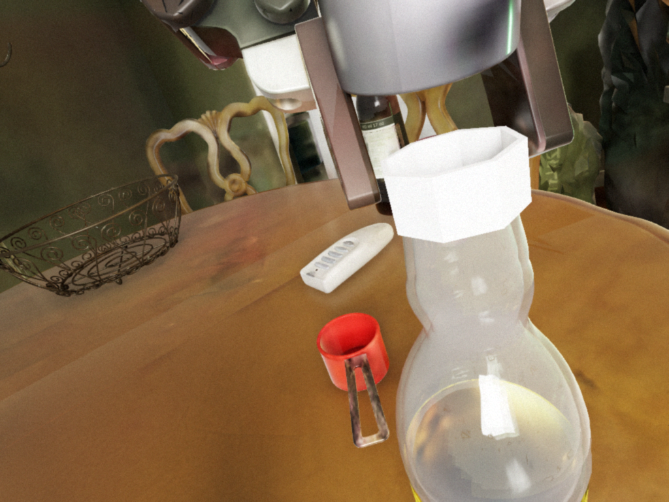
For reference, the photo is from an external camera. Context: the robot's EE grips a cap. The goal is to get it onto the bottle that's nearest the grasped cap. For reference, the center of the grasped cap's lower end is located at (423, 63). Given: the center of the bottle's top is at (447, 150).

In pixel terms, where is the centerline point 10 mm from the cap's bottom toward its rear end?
(417, 6)

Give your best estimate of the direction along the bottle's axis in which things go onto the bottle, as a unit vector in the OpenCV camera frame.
[0.29, 0.85, 0.44]

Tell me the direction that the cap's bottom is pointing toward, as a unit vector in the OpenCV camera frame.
[0.25, 0.77, 0.58]

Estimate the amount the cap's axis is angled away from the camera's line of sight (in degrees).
76°

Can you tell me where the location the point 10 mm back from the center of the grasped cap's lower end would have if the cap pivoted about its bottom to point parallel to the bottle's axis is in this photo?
(413, 7)

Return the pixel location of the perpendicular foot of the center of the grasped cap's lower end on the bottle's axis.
(432, 62)

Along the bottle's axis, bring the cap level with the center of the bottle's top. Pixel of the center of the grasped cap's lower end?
(438, 148)

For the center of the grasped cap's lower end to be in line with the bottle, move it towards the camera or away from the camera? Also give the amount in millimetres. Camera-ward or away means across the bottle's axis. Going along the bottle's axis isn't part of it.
towards, 3.1 mm

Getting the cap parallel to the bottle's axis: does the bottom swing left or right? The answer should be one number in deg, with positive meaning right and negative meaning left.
3

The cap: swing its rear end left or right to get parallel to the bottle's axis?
left

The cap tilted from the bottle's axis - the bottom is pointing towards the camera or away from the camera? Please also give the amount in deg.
away, 9°

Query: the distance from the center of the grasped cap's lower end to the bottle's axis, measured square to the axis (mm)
3.5 mm
